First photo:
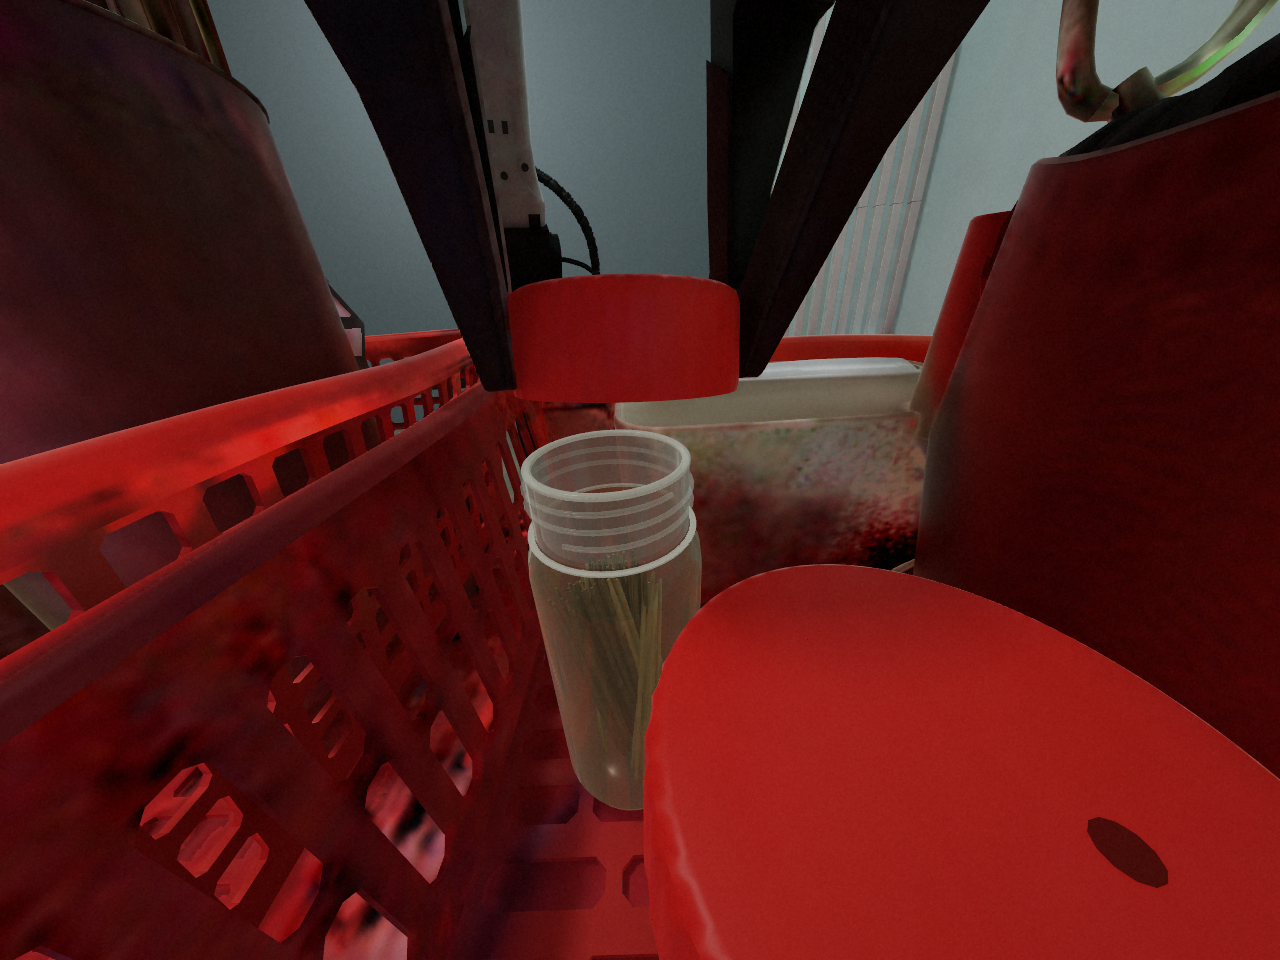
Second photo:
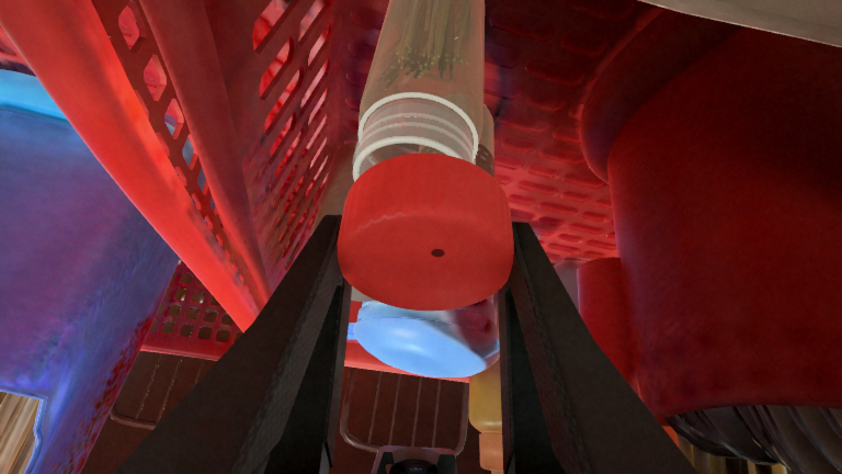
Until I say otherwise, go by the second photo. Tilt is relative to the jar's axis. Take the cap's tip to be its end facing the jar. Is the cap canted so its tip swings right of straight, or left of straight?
Left
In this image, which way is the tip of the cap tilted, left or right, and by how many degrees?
Left, 2 degrees
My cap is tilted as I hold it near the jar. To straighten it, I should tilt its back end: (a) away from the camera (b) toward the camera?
a
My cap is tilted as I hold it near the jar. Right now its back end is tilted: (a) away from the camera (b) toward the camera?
b
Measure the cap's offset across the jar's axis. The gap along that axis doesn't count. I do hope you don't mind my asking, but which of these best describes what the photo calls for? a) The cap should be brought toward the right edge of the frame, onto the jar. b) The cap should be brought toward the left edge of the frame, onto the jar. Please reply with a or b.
b
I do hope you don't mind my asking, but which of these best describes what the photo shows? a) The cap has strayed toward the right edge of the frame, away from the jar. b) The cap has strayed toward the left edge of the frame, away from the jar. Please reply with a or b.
a
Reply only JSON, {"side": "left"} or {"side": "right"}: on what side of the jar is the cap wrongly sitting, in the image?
{"side": "right"}
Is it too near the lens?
Yes
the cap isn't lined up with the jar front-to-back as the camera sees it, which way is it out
forward, toward the camera
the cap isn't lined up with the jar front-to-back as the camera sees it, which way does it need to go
back, away from the camera
